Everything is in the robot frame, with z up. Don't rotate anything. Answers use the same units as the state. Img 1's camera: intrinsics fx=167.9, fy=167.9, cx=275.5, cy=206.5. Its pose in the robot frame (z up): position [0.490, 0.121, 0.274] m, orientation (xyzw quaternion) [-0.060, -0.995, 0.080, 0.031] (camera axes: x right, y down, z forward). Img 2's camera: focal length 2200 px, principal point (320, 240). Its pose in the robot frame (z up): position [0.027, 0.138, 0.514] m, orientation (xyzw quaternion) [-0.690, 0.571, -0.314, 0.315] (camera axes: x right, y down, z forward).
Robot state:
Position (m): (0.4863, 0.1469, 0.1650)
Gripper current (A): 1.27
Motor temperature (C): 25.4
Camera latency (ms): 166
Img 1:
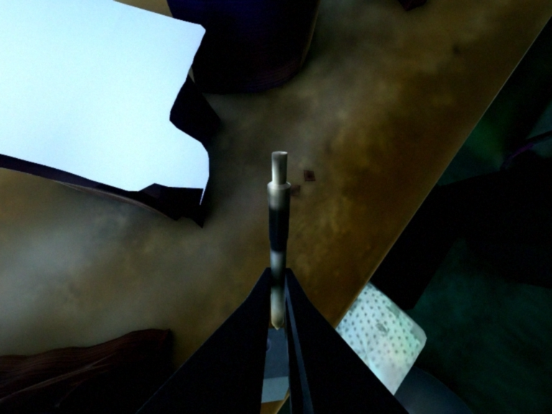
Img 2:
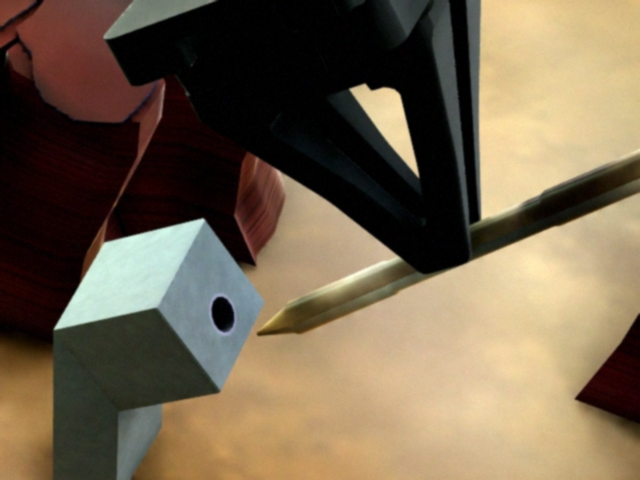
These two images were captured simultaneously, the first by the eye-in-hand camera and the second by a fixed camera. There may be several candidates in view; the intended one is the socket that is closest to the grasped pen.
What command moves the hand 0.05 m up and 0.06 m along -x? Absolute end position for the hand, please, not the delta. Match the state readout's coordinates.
(0.4263, 0.1469, 0.2150)
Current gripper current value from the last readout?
1.27 A
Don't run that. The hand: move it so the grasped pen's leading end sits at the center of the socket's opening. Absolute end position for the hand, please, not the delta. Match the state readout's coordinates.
(0.4986, 0.1588, 0.1598)
